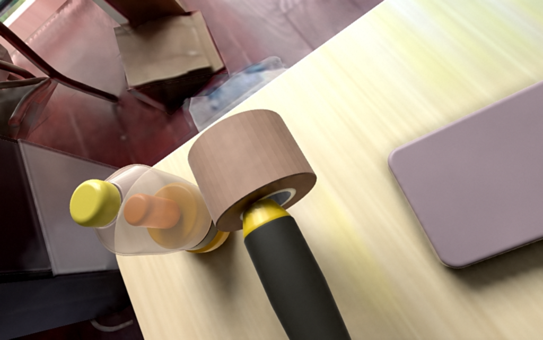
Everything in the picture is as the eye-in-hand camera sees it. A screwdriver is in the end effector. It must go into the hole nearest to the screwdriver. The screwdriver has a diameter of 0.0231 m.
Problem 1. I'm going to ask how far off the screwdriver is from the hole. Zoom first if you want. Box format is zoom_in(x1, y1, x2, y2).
zoom_in(90, 70, 360, 340)
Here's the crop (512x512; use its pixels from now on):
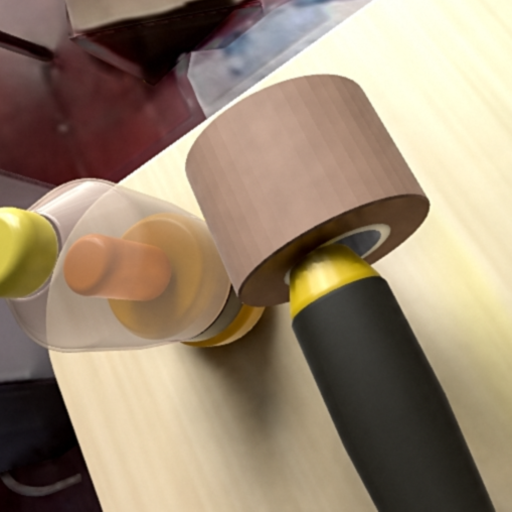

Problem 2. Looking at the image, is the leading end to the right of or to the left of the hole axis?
Left

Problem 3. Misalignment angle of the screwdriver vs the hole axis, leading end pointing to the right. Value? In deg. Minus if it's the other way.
1

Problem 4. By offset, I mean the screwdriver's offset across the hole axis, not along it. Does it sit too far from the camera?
No.

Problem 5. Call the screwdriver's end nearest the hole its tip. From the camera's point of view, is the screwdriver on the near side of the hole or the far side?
The near side.
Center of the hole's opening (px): (338, 255)
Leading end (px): (315, 253)
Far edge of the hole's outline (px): (343, 267)
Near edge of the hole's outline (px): (332, 242)
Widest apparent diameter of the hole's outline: 97 px
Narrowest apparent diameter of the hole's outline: 27 px
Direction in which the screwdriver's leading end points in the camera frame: [-0.43, -0.82, 0.36]
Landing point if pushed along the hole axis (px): (314, 251)
